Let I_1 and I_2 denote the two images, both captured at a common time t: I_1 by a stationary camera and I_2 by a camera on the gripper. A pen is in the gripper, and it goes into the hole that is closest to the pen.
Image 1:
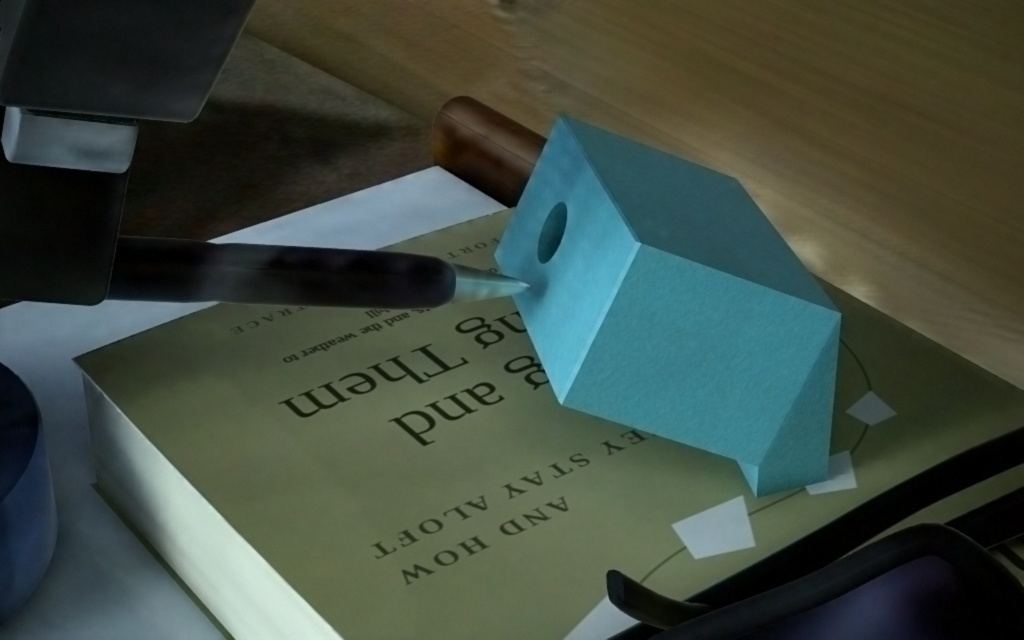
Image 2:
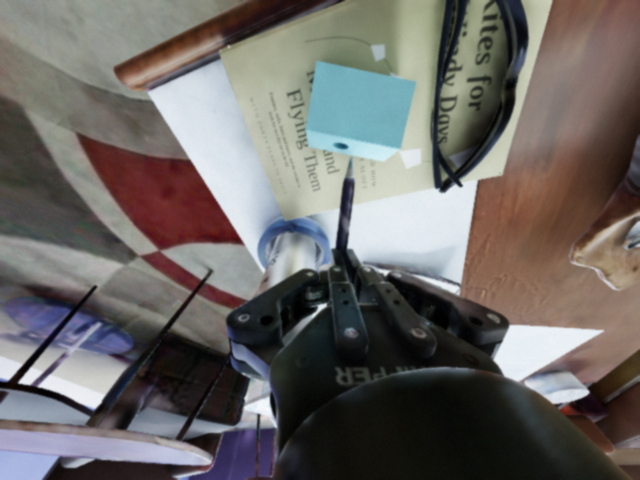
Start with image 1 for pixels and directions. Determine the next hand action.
Swing the pen's tail end 15° up in the image and 3° away from the camera, pivoting on its leading end. Move the pen 10.2 mm up in the image and 7.0 mm away from the camera. Then push it straight in.
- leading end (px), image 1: [531, 287]
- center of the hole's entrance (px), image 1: [552, 232]
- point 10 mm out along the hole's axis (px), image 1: [501, 215]
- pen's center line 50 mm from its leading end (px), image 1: [246, 274]
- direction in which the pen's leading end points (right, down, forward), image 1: [0.93, 0.04, 0.35]
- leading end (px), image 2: [351, 156]
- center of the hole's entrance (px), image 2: [340, 146]
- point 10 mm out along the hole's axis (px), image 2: [337, 161]
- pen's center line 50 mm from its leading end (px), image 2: [344, 222]
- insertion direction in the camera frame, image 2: [0.18, -0.97, -0.15]
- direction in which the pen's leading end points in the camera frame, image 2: [0.06, -0.93, -0.37]
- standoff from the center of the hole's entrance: 3.0 mm
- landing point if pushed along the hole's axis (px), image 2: [352, 152]
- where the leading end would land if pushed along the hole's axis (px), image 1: [546, 292]
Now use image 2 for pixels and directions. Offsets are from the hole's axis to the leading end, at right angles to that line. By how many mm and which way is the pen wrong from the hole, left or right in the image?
9.3 mm right
